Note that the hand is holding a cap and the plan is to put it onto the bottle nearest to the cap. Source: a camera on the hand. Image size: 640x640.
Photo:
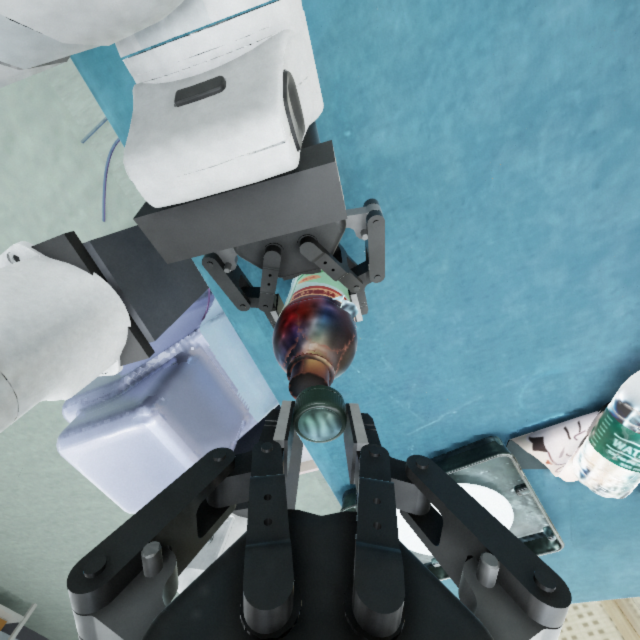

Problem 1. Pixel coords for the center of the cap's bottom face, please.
(319, 404)

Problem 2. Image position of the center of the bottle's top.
(308, 388)

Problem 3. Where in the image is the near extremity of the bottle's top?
(310, 372)

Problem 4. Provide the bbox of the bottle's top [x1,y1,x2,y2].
[288, 372, 328, 403]

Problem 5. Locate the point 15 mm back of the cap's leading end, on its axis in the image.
(319, 424)

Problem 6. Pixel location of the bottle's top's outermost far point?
(307, 403)

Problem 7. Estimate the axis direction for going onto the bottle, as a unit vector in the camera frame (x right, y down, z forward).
[0.06, -0.46, 0.89]

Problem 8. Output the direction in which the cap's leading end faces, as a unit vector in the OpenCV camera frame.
[0.00, -0.45, 0.89]

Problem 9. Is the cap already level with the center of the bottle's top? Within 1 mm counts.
no

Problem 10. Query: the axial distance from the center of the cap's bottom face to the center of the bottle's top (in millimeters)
16.4 mm

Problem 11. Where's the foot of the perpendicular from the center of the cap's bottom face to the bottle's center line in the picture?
(306, 407)

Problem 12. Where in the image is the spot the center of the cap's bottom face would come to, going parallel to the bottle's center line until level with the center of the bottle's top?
(321, 386)

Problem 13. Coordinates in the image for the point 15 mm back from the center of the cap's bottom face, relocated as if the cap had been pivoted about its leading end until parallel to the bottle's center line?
(318, 424)

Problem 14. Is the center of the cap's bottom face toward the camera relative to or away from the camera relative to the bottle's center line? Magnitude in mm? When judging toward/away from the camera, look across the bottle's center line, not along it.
toward, 2.9 mm

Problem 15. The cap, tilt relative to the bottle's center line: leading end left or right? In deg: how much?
left, 3.1°

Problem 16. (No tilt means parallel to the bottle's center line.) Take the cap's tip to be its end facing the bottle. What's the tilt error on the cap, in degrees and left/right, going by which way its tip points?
3.1° left

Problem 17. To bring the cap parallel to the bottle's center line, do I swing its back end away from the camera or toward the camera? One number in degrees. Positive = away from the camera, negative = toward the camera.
+1.1
